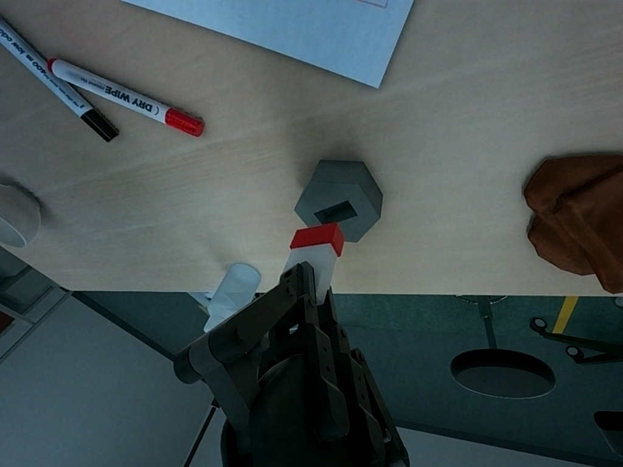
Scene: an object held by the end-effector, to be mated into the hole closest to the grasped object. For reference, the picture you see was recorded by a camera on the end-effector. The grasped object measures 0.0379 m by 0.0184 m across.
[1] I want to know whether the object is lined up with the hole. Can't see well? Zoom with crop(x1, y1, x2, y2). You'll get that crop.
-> crop(240, 170, 370, 300)
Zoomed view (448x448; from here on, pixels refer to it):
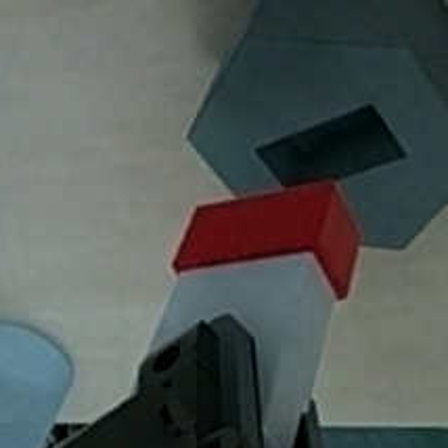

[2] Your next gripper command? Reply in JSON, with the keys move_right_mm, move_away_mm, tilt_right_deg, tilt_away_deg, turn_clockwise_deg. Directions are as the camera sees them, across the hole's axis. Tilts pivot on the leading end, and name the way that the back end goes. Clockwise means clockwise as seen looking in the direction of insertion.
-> {"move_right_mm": 7.4, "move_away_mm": 8.8, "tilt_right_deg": 0, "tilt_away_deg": 1, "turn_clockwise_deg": -9}

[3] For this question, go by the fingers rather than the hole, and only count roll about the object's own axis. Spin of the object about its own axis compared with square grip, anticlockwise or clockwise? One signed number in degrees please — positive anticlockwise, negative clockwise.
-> -13

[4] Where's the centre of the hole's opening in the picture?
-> [328, 152]

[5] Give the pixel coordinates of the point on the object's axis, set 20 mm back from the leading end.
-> [258, 279]

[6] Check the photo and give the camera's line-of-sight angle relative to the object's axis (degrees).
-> 46°

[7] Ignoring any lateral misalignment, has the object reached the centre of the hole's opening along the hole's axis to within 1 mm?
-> No

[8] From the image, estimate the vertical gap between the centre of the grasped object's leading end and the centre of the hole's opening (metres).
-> 0.0383 m

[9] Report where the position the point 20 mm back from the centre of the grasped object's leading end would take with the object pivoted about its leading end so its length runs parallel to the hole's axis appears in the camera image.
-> [258, 280]

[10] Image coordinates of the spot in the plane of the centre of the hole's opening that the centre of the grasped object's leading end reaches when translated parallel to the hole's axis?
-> [310, 121]

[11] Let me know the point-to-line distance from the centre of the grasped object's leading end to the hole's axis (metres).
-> 0.0115 m
